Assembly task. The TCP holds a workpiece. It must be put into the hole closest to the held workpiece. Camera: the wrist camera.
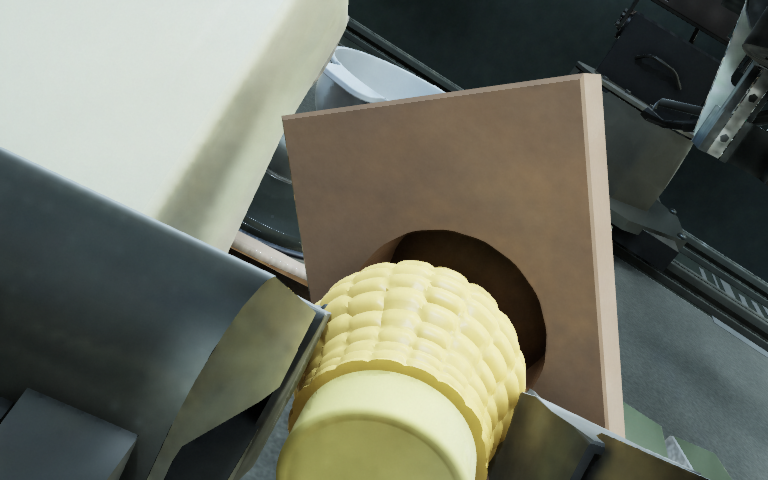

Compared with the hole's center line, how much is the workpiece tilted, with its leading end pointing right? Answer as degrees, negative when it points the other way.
-11
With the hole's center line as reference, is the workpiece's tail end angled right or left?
Right
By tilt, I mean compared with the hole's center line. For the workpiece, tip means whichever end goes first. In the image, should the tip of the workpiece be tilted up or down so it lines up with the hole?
down
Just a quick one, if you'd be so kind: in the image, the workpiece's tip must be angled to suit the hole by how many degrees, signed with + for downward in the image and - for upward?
+6°
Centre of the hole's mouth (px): (441, 331)
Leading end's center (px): (412, 357)
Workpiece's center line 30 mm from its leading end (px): (379, 465)
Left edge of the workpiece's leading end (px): (309, 350)
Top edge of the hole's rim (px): (443, 229)
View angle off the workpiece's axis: 31°
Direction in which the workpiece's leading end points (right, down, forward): [0.19, -0.33, 0.93]
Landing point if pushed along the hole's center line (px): (435, 330)
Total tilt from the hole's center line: 12°
